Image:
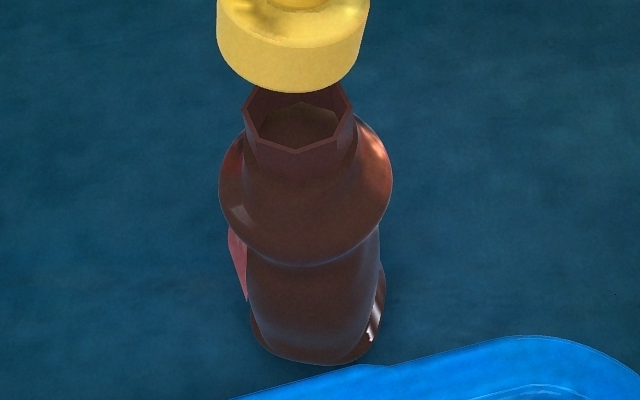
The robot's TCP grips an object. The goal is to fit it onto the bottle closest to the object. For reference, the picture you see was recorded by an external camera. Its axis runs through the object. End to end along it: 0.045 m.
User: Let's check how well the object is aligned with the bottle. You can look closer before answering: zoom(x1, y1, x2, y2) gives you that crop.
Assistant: zoom(180, 0, 430, 250)
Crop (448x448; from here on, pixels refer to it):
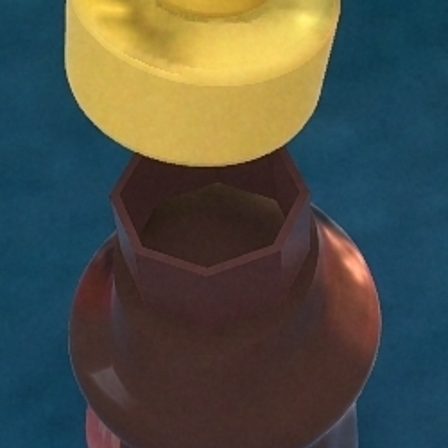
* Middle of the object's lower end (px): (193, 74)
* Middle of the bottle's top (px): (210, 192)
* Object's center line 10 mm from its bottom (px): (200, 21)
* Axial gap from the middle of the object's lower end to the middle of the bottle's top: 19.4 mm
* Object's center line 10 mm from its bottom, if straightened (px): (187, 22)
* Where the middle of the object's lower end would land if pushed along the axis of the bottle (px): (203, 162)

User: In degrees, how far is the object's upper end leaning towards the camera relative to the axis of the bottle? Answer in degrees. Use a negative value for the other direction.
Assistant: -1

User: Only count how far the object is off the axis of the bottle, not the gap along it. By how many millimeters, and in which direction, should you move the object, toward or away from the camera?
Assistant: 5.7 mm toward the camera

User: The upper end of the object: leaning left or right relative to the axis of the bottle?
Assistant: Right

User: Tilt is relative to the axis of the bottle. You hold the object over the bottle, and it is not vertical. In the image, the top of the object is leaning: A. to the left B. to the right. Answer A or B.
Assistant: B

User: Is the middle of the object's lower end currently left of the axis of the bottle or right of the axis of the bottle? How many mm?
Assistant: Left, 0.5 mm
